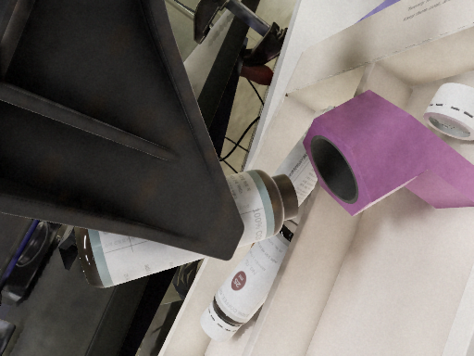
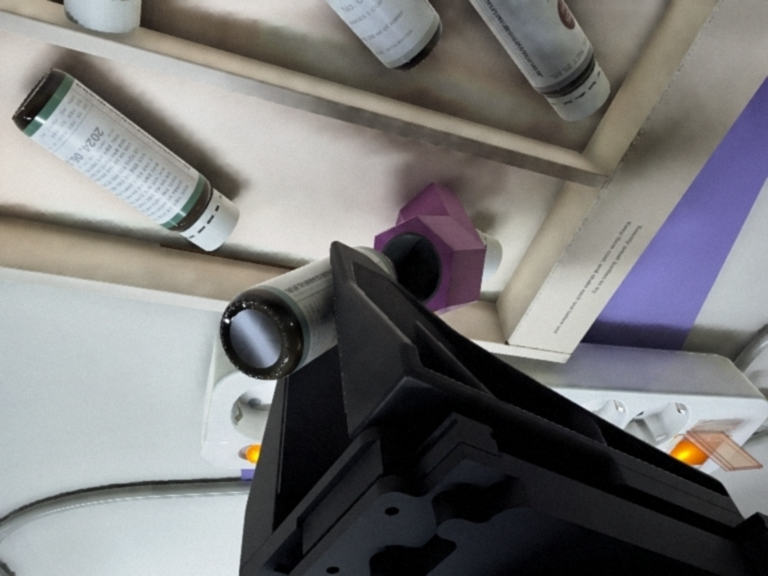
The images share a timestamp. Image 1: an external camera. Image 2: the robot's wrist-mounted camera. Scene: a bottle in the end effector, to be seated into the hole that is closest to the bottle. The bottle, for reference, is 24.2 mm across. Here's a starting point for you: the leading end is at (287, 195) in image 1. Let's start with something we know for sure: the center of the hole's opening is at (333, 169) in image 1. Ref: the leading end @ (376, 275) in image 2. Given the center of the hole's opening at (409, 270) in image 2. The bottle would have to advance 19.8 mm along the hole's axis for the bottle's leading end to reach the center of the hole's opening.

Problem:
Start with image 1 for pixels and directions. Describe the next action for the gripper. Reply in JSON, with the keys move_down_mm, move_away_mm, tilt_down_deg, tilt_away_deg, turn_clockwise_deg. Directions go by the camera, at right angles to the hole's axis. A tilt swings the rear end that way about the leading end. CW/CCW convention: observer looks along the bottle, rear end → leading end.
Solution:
{"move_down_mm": -0.1, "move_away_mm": 0.8, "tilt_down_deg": 13, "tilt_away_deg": 6, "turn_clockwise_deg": 0}
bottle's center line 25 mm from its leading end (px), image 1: (220, 214)
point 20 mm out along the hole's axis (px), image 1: (286, 196)
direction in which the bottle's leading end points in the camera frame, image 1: [0.93, -0.24, 0.26]
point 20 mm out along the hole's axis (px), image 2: (376, 273)
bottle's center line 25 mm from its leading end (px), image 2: (341, 293)
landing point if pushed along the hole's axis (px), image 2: (408, 272)
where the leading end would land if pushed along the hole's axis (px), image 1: (334, 169)

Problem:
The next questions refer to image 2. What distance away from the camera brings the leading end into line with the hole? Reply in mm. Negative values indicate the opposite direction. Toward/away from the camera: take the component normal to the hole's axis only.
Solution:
0
